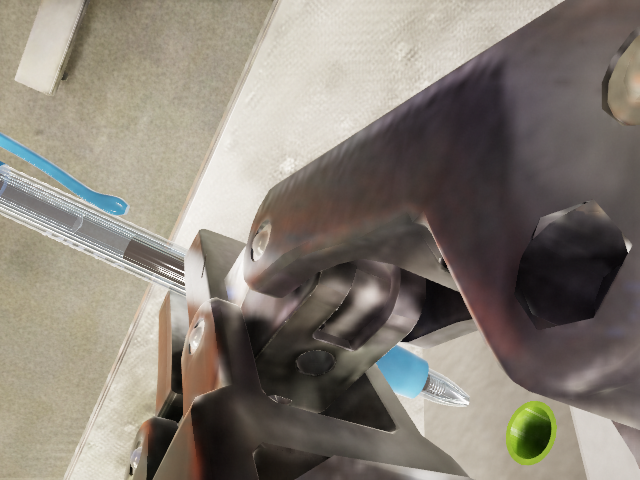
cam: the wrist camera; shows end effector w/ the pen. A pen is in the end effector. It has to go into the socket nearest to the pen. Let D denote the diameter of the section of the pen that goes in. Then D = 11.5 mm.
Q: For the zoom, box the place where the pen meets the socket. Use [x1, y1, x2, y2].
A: [340, 220, 600, 480]
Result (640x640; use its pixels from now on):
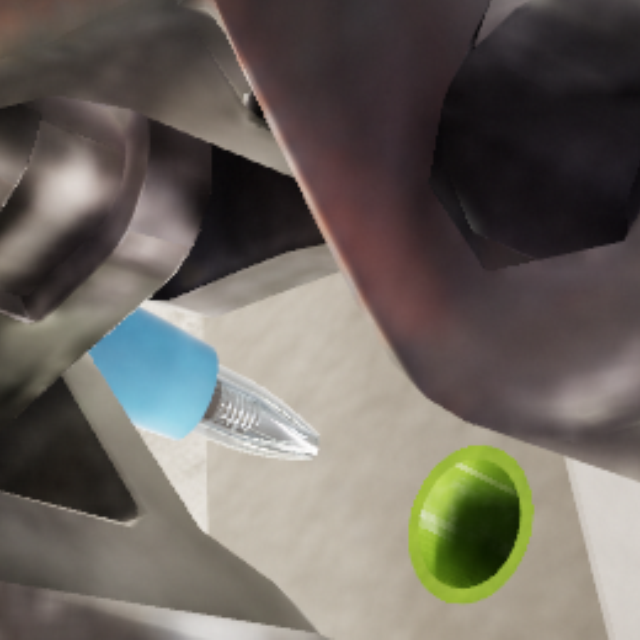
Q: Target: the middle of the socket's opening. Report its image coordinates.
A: (467, 522)
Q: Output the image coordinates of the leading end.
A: (311, 446)
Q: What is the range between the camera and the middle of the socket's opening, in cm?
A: 15.4 cm
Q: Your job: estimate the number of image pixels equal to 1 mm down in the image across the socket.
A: 10.0
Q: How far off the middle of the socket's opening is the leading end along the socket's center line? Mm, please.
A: 22 mm
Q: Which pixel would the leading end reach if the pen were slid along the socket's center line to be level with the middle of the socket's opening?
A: (479, 528)
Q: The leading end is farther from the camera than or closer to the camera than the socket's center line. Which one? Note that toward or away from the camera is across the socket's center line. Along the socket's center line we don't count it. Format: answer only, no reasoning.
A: closer
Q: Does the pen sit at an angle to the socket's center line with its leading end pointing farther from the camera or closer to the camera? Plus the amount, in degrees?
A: 9° closer
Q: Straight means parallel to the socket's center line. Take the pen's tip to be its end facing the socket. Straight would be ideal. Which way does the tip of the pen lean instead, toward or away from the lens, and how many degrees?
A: Toward the lens, 9°
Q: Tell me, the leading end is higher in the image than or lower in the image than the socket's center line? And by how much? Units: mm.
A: 0 mm
